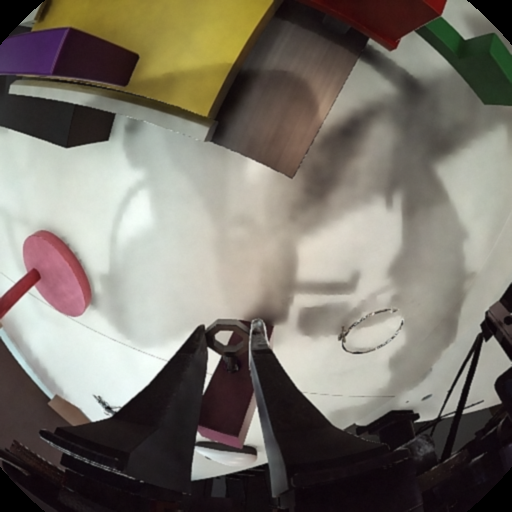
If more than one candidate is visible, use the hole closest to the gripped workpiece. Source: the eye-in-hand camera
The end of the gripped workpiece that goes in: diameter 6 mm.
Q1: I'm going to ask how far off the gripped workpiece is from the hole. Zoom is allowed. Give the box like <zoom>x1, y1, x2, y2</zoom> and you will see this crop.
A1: <zoom>170, 320, 270, 420</zoom>
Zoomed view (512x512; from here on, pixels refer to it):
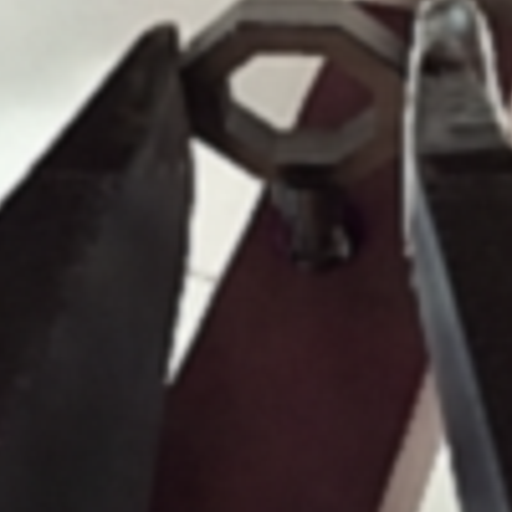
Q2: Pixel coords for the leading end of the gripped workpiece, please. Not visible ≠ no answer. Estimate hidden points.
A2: (320, 265)
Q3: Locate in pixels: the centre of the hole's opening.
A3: (320, 229)
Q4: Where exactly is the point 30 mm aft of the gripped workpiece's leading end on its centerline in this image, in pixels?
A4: (296, 63)
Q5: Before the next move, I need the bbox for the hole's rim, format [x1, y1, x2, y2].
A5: [276, 194, 365, 267]
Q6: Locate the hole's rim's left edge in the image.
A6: (276, 236)
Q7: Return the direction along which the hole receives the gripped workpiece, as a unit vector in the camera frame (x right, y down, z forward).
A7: [0.02, 0.87, 0.49]
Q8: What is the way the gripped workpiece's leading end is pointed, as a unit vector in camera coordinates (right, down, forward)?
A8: [0.01, 0.92, 0.39]
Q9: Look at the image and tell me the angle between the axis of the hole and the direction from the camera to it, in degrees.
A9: 34°
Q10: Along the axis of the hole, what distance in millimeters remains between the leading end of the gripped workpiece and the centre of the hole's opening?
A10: 4 mm
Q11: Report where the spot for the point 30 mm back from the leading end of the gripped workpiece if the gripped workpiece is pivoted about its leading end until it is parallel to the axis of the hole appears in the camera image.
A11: (288, 90)
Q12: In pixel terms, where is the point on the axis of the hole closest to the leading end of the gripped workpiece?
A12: (317, 210)
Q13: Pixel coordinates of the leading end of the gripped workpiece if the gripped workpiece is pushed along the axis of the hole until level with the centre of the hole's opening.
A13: (323, 284)
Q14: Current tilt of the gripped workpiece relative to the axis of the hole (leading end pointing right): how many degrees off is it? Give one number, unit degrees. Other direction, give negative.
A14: -2
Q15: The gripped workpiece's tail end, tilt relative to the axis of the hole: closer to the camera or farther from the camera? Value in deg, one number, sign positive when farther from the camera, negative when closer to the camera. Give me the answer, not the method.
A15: +6
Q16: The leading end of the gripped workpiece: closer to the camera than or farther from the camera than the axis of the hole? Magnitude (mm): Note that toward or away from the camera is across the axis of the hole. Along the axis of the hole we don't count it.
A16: Closer, 7 mm
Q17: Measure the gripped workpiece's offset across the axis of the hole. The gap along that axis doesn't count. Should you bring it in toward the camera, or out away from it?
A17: Out away from it
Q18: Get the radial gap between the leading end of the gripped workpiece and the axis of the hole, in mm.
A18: 7 mm
